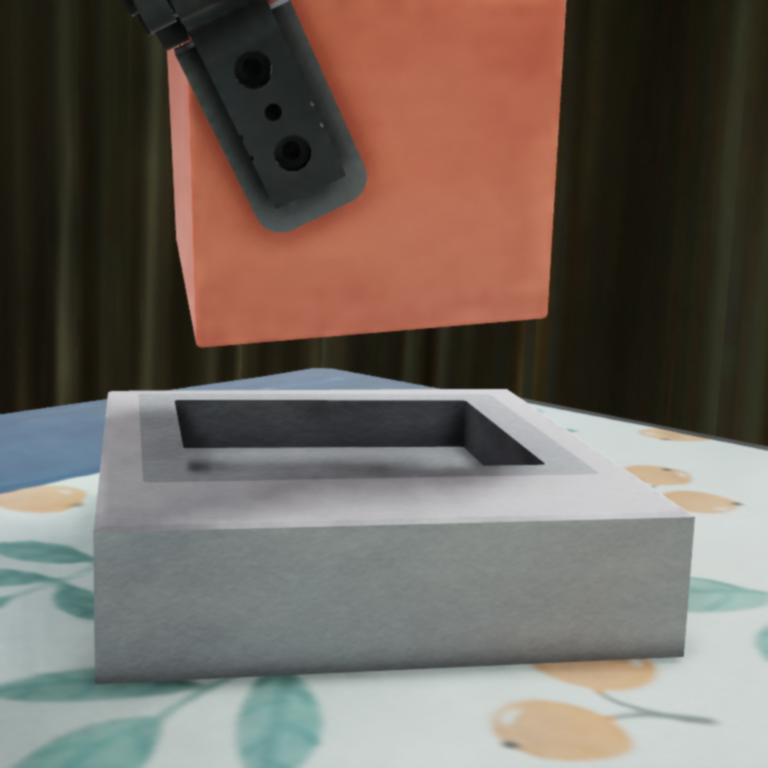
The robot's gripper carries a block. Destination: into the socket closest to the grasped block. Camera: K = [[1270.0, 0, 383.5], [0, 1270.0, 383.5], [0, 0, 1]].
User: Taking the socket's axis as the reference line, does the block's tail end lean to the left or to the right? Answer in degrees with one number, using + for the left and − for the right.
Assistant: 3

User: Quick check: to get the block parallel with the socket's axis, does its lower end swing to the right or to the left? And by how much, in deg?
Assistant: Left, 3°

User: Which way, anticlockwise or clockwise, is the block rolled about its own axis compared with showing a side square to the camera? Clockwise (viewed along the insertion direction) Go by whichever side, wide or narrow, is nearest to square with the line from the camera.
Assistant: Anticlockwise

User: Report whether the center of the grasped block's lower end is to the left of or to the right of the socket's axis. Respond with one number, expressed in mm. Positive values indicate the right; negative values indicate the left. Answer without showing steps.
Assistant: -0.1

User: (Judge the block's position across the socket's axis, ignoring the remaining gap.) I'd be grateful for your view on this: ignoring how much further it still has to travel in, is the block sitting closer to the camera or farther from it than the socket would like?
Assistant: closer

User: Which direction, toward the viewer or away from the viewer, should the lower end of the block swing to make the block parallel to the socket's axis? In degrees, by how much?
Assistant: Toward, 14°
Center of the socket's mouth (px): (343, 429)
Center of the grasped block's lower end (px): (346, 277)
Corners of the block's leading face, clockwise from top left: (176, 241), (465, 221), (548, 319), (194, 349)
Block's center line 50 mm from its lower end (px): (341, 49)
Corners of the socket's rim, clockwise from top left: (174, 400), (463, 398), (546, 464), (184, 470)
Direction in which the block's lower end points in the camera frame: [0.01, 0.91, 0.42]
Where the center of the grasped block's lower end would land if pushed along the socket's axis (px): (342, 432)
